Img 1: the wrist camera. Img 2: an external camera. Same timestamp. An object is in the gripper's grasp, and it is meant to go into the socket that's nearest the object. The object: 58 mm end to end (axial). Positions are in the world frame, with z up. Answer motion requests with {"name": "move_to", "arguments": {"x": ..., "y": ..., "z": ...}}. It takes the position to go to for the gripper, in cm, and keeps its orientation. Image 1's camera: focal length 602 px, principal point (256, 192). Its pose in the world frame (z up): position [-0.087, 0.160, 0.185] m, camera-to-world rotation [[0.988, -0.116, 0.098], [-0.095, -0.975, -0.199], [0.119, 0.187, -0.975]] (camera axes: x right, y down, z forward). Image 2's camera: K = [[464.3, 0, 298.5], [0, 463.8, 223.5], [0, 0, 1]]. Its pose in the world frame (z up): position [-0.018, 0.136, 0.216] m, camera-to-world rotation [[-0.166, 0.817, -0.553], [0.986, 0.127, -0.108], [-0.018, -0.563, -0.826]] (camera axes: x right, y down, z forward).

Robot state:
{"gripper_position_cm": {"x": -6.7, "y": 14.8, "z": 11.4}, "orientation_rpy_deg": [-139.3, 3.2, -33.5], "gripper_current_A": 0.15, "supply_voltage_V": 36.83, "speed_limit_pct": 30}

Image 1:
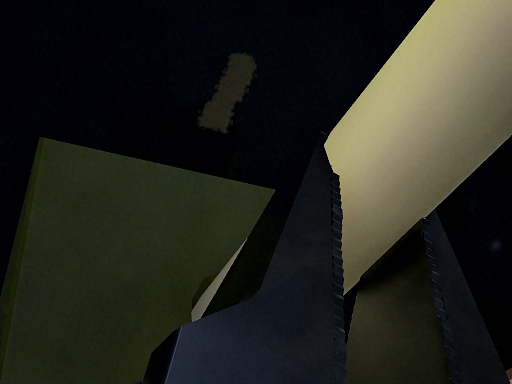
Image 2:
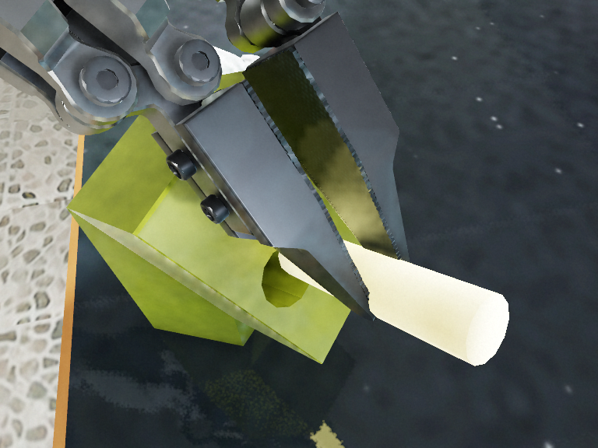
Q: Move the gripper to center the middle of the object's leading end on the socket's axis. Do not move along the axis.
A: {"name": "move_to", "arguments": {"x": -6.1, "y": 15.0, "z": 10.7}}
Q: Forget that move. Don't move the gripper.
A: {"name": "move_to", "arguments": {"x": -6.7, "y": 14.8, "z": 11.4}}
